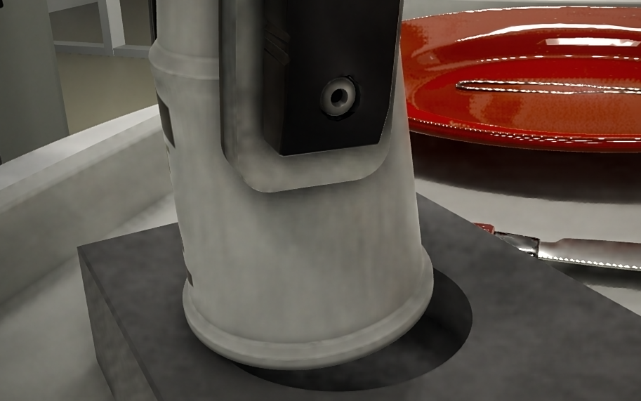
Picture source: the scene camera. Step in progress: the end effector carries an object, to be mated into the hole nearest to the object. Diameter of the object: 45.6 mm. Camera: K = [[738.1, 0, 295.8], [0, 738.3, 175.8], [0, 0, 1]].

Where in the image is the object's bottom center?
(307,285)
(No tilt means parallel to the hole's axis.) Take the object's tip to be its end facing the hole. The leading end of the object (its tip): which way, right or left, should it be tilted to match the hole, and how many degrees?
Left, 4°
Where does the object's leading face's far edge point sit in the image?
(306,222)
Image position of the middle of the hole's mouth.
(338,308)
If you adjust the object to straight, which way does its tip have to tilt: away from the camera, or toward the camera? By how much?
Toward the camera, 6 degrees
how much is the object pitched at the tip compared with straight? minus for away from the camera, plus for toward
-6°
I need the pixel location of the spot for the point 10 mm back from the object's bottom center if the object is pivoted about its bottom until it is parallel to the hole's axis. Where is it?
(305,237)
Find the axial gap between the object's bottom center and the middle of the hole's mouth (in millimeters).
4
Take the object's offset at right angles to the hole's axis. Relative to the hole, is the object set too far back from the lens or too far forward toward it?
Too far back from the lens, 1 mm.
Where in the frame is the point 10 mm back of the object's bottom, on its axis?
(301,239)
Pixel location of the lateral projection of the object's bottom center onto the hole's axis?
(337,287)
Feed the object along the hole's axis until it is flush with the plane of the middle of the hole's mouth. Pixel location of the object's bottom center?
(308,306)
